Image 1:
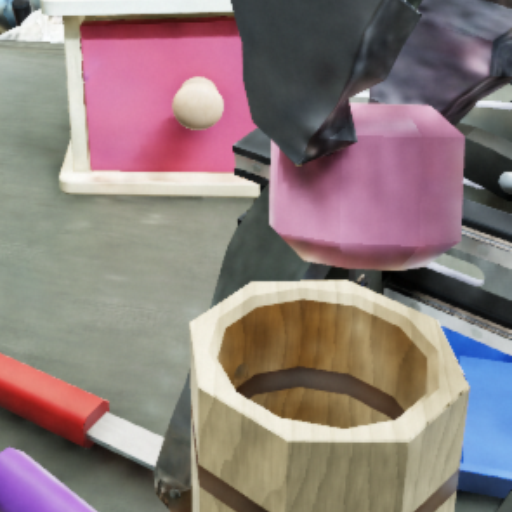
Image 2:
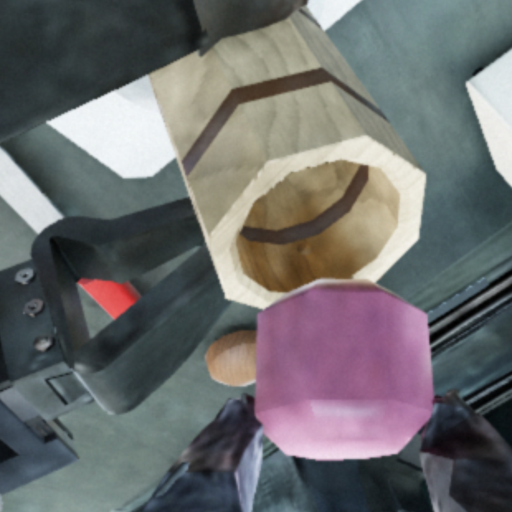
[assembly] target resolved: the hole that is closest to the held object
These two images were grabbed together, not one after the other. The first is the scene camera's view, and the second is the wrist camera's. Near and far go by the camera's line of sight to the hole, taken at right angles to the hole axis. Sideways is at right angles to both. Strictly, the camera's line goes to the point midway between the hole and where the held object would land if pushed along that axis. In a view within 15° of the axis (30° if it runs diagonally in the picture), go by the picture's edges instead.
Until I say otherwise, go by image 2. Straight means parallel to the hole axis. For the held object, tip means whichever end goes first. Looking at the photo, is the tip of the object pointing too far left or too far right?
It's pointing too far right.

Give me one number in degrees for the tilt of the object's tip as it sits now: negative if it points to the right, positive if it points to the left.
-22°

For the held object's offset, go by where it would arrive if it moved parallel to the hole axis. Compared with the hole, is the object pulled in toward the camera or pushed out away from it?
Pulled in

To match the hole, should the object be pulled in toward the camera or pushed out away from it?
Pushed out

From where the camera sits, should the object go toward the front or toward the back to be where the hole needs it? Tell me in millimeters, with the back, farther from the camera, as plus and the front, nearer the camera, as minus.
+4.4 mm

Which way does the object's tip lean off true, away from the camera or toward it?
Toward

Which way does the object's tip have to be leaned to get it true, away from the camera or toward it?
Away

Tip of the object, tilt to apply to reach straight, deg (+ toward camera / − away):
-8°

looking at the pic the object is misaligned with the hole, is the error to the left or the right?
to the left

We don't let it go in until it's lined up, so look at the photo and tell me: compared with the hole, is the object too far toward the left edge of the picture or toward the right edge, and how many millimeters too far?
Toward the left edge, 2.6 mm
